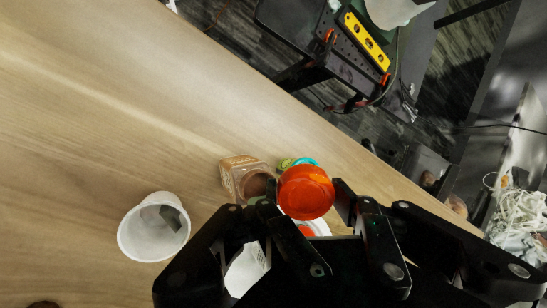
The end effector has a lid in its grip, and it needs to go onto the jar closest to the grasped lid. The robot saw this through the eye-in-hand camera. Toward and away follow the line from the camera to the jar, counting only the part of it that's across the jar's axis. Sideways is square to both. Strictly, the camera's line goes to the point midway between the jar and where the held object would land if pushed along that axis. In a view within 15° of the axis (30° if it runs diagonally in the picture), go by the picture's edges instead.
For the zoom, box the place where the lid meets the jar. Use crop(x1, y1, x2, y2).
crop(210, 120, 350, 260)
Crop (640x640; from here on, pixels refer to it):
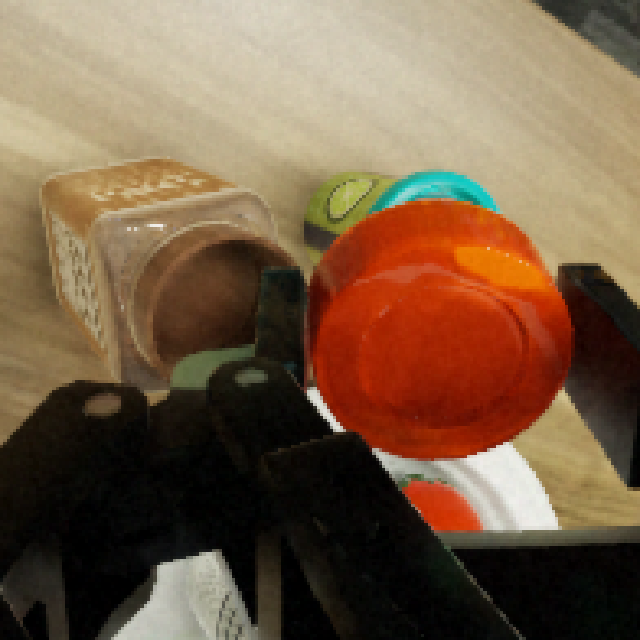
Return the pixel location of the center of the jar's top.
(230, 319)
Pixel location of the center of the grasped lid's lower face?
(427, 309)
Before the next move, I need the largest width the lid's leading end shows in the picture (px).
248
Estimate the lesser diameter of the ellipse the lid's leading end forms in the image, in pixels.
209
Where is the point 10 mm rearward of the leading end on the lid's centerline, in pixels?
(438, 341)
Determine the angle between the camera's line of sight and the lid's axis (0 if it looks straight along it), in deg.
33
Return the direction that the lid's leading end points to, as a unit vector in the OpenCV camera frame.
[-0.04, -0.38, 0.92]
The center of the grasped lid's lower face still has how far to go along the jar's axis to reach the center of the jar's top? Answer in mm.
41.6 mm
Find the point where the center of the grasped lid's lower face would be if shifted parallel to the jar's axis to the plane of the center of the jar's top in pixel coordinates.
(324, 260)
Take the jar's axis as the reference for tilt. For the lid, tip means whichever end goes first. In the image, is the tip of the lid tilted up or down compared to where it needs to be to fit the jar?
up
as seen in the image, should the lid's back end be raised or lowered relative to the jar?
it should be raised.
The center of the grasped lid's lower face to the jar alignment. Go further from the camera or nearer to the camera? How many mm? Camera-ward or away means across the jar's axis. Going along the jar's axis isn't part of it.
12.3 mm nearer
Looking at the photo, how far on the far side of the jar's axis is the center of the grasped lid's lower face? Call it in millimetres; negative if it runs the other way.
12.3
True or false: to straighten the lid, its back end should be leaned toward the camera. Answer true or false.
false
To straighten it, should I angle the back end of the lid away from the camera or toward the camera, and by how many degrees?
Away from the camera, 10 degrees
